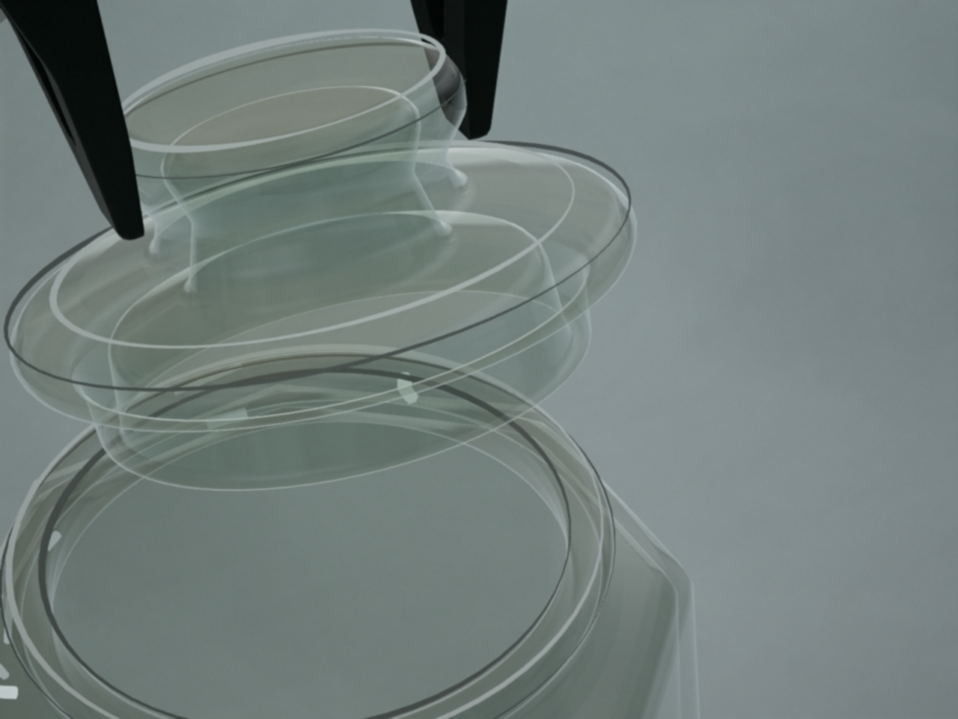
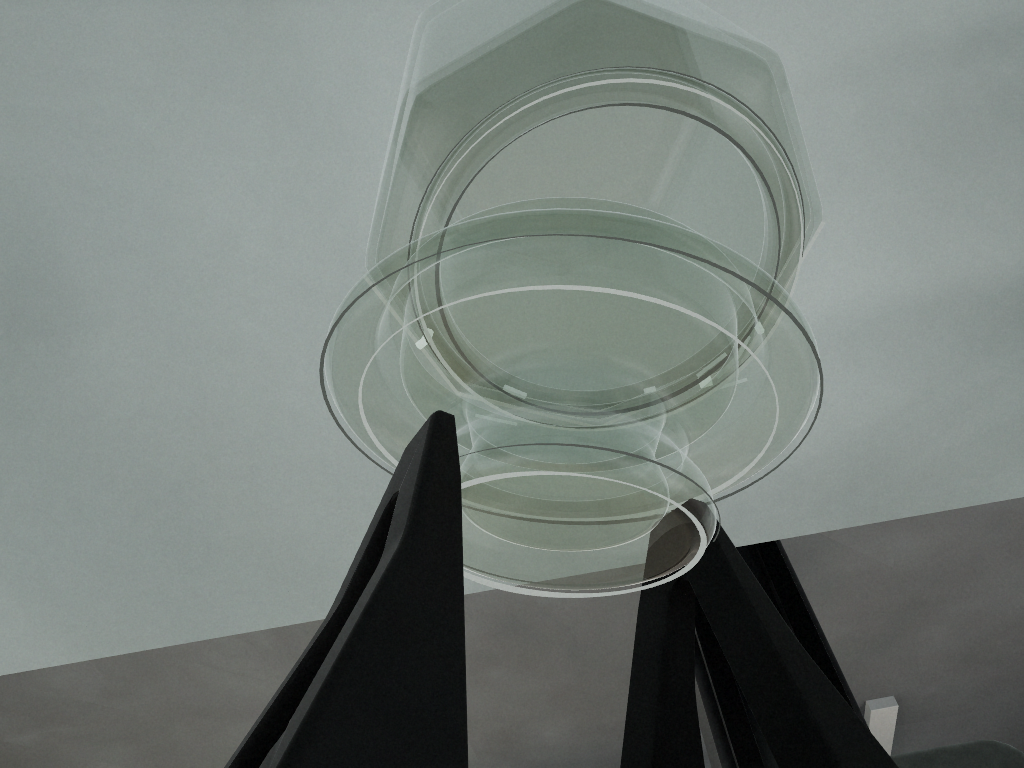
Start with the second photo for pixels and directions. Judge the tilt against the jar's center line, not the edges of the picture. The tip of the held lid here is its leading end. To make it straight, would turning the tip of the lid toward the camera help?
No

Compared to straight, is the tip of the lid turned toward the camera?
Yes

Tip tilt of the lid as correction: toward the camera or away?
As correction, the tip should be tilted 15° away from the camera.

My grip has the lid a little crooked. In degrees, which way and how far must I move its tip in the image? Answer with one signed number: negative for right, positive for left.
14°

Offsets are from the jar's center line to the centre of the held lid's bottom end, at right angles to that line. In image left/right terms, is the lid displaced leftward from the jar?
Yes
